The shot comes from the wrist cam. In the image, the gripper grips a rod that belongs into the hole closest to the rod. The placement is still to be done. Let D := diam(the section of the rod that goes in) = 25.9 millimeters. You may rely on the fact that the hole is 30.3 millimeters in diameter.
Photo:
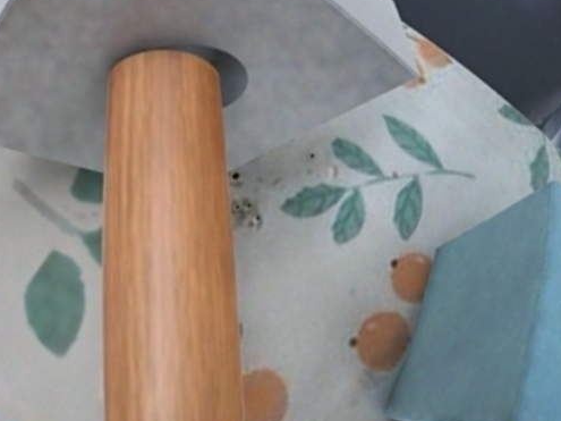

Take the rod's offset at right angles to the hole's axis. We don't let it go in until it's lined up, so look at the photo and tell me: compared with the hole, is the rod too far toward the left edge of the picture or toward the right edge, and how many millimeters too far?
Toward the left edge, 4.7 mm

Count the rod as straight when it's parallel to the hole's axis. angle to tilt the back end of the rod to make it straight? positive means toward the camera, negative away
+4°

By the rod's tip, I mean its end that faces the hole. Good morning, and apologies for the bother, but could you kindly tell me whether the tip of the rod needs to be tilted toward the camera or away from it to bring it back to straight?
Away

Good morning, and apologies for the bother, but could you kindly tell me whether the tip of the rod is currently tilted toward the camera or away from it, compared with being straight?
Toward

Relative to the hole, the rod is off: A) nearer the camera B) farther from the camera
A
